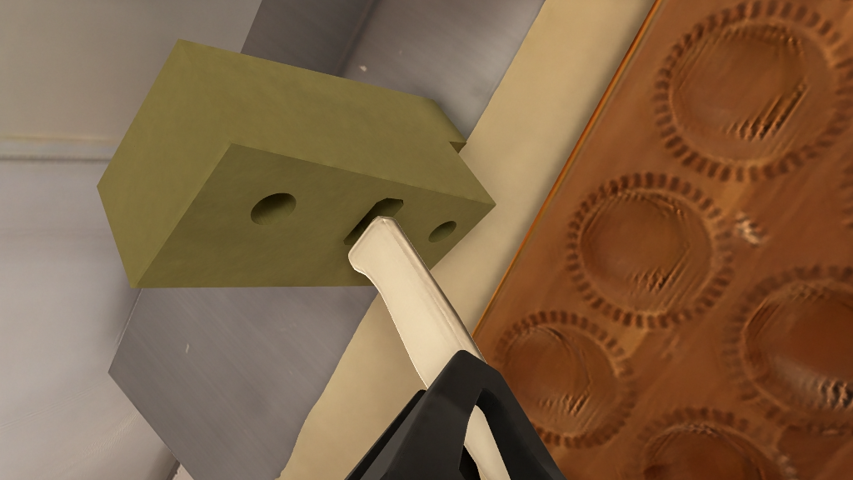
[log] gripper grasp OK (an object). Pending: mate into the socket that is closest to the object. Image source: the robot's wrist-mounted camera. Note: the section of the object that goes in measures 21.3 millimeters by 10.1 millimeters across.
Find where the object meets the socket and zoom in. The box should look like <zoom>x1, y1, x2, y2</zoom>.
<zoom>280, 160, 590, 470</zoom>
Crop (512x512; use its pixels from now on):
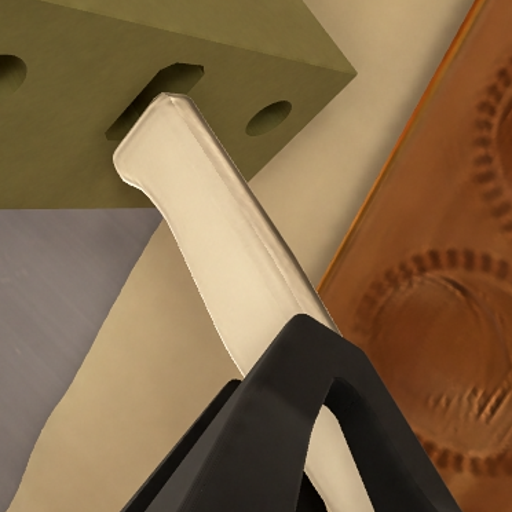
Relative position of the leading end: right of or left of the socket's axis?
Left
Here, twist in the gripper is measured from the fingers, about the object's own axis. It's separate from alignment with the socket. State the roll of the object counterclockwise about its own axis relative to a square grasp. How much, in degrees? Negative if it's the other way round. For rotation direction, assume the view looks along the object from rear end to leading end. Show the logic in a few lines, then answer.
Across its leading end, its midline runs from (122, 155) to (173, 89)
Square in the fingers, that would run from (121, 155) to (174, 89)
So it's rolled about 1° counterclockwise
So: 1
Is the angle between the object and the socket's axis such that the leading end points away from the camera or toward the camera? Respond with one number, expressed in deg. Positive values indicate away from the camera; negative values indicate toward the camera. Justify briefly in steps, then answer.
If it were straight, the object would be seen about 61° from end-on
It's seen about 55° from end-on
Its rear end leans 61 - 55 = 6° toward the camera, so its leading end points away from the camera
So: 6
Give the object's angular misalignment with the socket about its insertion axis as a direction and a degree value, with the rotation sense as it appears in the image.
anticlockwise 3 deg
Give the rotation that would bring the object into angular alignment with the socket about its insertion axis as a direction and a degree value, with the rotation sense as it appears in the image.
clockwise 3 deg
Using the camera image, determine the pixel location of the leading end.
(147, 123)
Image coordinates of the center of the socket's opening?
(154, 103)
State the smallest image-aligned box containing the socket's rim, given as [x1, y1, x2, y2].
[105, 63, 204, 141]
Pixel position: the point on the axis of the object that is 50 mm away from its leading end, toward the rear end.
(264, 322)
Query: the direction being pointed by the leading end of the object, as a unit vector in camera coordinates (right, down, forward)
[-0.47, -0.71, 0.52]
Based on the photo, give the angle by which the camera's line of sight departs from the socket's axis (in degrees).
60°
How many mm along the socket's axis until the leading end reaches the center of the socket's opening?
2.0 mm
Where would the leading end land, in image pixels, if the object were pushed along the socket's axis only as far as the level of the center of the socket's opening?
(143, 115)
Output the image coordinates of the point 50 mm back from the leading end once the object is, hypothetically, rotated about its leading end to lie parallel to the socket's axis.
(271, 328)
